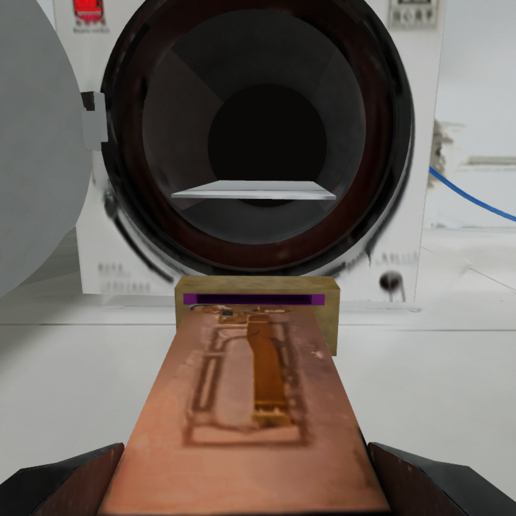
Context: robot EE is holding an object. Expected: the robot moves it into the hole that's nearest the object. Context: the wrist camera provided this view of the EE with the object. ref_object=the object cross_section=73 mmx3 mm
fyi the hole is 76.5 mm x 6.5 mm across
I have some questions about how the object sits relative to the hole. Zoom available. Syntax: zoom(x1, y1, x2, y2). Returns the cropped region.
zoom(90, 216, 390, 516)
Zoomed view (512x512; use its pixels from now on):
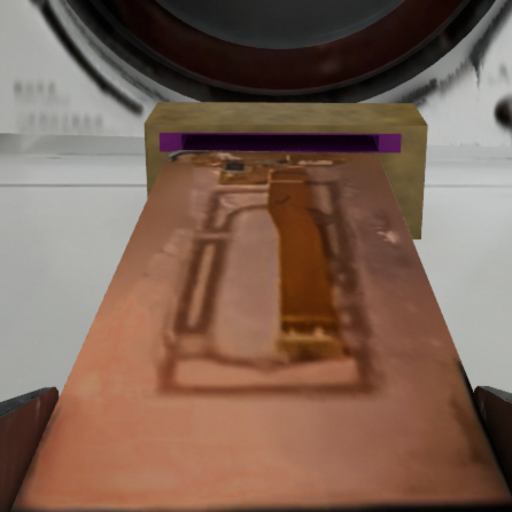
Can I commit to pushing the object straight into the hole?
Not yet. Shift the object 2.3 mm right and 4.4 mm to the far side. Then slide it straight in.
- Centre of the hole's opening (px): (280, 142)
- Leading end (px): (273, 155)
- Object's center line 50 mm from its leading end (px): (272, 220)
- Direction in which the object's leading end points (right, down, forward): [-0.01, -0.24, 0.97]
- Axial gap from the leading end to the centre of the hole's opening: 25.3 mm
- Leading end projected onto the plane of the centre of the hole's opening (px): (274, 131)
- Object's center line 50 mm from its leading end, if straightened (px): (271, 220)
